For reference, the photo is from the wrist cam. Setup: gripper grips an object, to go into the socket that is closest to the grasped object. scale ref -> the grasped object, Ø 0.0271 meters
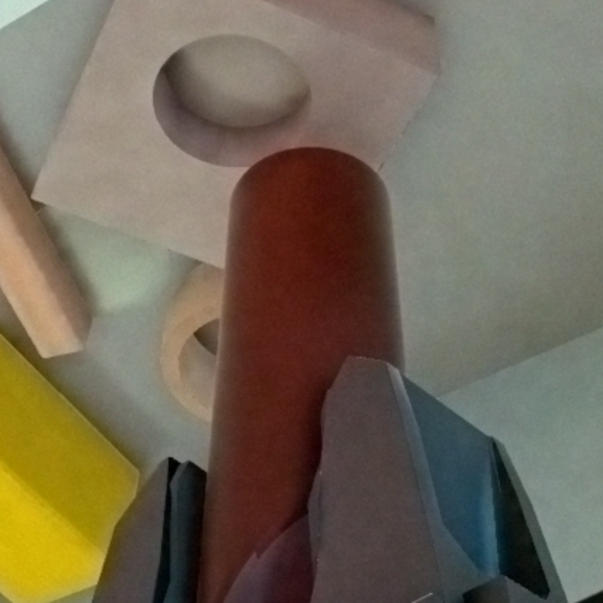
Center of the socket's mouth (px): (232, 103)
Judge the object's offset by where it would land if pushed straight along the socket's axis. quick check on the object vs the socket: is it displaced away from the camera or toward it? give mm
away from the camera, 6.9 mm
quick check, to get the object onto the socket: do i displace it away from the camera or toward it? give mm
toward the camera, 6.9 mm
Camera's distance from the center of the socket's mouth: 20.0 cm
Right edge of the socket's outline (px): (311, 110)
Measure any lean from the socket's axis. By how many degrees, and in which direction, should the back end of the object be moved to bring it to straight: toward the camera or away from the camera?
4°, toward the camera
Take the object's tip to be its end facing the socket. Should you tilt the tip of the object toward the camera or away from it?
away
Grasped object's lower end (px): (310, 207)
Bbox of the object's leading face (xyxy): [229, 144, 390, 264]
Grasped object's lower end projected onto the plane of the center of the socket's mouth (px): (313, 142)
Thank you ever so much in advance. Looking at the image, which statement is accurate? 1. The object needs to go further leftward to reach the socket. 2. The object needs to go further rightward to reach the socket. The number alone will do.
1
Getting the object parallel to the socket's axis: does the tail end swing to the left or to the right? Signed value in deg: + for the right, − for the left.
-2
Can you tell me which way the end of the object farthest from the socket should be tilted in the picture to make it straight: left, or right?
Left
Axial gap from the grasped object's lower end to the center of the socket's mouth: 18.7 mm
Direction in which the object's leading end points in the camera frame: [-0.03, -0.56, 0.83]
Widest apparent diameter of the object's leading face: 161 px
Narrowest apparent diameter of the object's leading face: 119 px
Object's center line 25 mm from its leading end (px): (311, 321)
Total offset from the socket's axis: 16.7 mm
